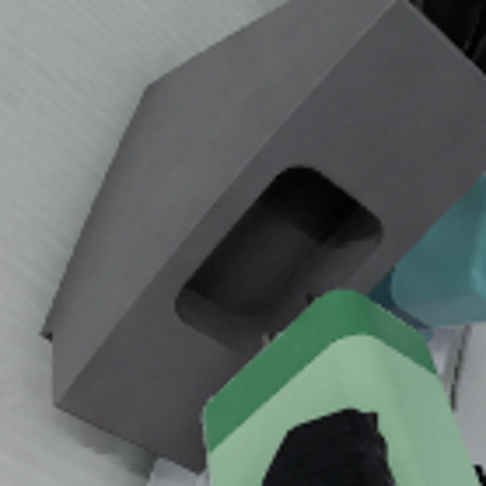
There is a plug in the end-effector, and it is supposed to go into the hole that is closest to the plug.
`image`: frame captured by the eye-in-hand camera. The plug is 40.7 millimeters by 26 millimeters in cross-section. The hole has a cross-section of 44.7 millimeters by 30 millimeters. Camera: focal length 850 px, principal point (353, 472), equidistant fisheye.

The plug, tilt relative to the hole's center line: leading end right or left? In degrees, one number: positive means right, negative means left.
6
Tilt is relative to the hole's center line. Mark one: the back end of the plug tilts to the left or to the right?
left
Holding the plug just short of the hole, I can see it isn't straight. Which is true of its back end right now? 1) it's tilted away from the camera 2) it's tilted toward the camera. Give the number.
1
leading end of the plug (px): (296, 318)
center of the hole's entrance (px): (279, 268)
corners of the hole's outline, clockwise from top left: (295, 154), (394, 230), (265, 369), (162, 310)
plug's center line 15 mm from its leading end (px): (309, 371)
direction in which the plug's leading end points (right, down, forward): [-0.21, -0.78, 0.60]
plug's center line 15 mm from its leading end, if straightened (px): (315, 361)
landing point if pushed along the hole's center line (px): (275, 269)
